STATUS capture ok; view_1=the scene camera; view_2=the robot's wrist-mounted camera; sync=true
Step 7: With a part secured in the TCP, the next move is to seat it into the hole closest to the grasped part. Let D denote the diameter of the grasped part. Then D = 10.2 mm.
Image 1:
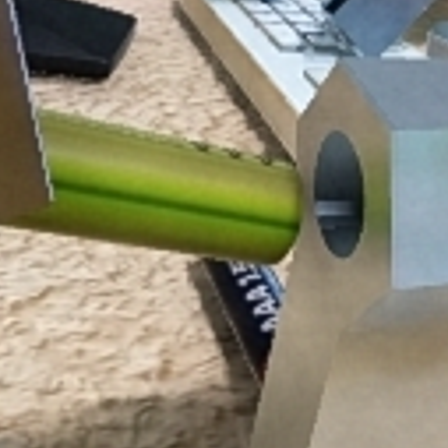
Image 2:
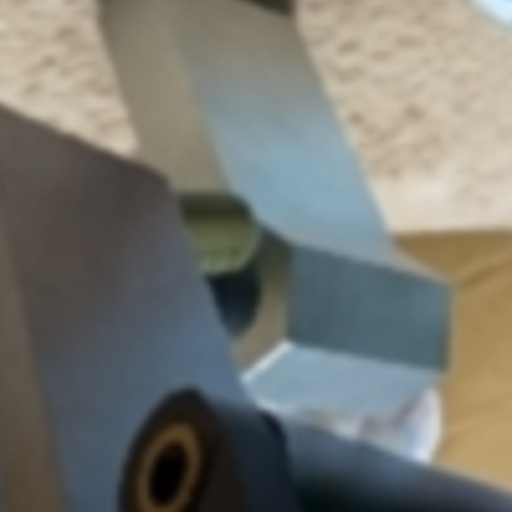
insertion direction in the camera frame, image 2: [0.72, 0.17, 0.67]
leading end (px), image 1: [281, 214]

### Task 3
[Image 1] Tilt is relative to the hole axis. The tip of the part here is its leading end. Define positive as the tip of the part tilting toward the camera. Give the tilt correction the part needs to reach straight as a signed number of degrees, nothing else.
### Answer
8
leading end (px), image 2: [227, 230]
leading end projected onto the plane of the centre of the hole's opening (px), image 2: [241, 234]
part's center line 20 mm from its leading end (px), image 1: [84, 177]

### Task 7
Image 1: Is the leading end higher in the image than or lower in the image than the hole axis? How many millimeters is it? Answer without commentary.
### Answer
lower, 1.6 mm

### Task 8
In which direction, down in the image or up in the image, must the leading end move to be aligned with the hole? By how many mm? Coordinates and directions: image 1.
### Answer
up, 1.6 mm
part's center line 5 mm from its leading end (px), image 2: [203, 231]
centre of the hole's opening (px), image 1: [337, 193]

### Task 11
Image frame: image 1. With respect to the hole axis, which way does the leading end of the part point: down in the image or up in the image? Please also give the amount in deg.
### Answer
down, 12°
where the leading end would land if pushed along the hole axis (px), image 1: [305, 212]
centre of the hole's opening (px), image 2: [228, 298]
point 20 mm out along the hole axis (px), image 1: [116, 206]

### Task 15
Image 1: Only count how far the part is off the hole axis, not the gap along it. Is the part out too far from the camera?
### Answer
Yes
